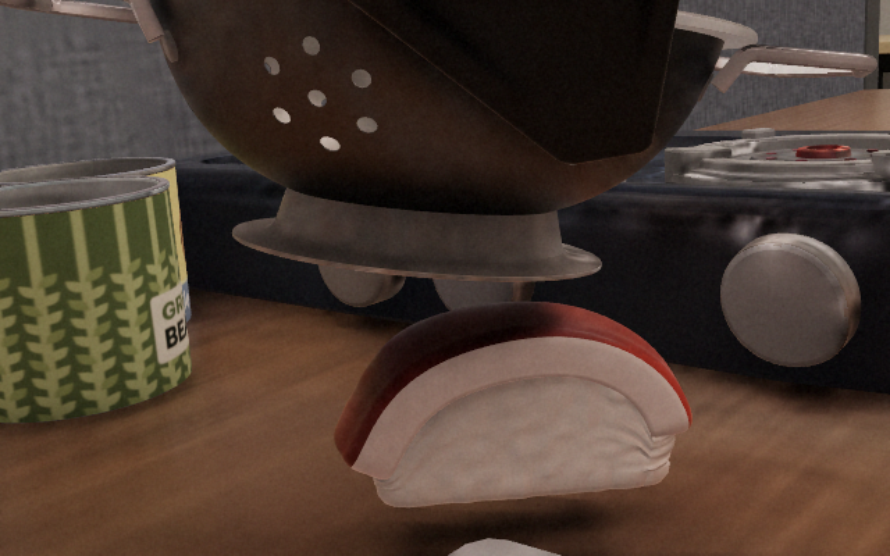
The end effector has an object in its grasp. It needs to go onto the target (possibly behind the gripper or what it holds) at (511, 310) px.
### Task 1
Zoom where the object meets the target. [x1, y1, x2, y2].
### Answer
[170, 0, 710, 540]
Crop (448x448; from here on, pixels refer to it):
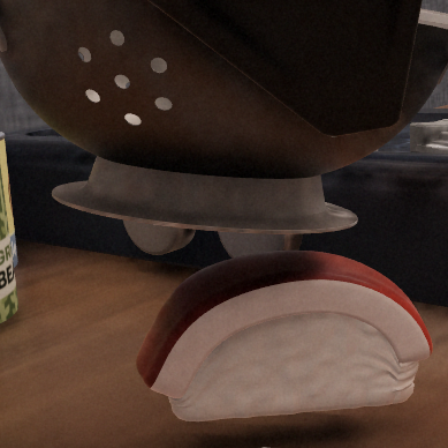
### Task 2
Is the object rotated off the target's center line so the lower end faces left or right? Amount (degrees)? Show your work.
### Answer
Lower end at (205,206)
20 mm back along its center line: (213,105)
If it were straight, that would be at (198,105)
The difference has a component of 15.2 px right
At about 5.13 px/mm, that's 15.2 / 5.13 = 3.0 mm
Its tail end leans asin(3.0 / 20) = 9° that way, so its lower end points left
So: Left, 9°
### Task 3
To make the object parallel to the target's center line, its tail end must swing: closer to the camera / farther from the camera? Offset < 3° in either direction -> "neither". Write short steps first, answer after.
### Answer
If it were straight, the object would be seen about 79° from end-on
It's seen about 81° from end-on
Its tail end leans 81 - 79 = 2° farther from the camera, so its lower end points closer to the camera
So: neither
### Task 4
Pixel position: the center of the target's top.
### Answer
(282,258)
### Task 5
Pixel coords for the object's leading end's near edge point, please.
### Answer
(200,233)
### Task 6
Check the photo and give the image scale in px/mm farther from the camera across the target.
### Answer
1.3
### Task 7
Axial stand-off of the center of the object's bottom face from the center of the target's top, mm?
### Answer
12.1 mm
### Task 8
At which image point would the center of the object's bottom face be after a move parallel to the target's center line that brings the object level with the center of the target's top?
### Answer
(209,265)
